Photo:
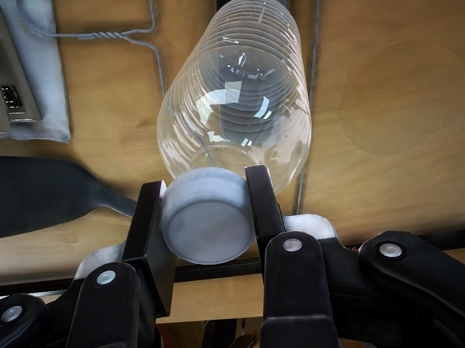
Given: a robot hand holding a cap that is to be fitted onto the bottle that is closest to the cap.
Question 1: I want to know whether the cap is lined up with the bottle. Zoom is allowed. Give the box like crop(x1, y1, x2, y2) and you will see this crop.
crop(110, 70, 310, 270)
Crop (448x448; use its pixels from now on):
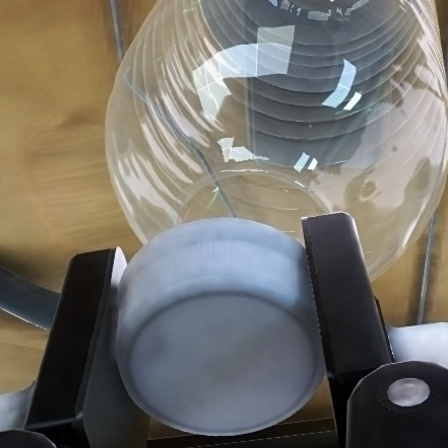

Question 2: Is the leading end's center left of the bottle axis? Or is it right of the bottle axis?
Left
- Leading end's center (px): (222, 303)
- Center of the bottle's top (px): (253, 255)
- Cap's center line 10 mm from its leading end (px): (224, 353)
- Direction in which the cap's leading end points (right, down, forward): [-0.06, -0.57, 0.82]
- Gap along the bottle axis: 12.4 mm
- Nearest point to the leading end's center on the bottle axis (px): (242, 307)
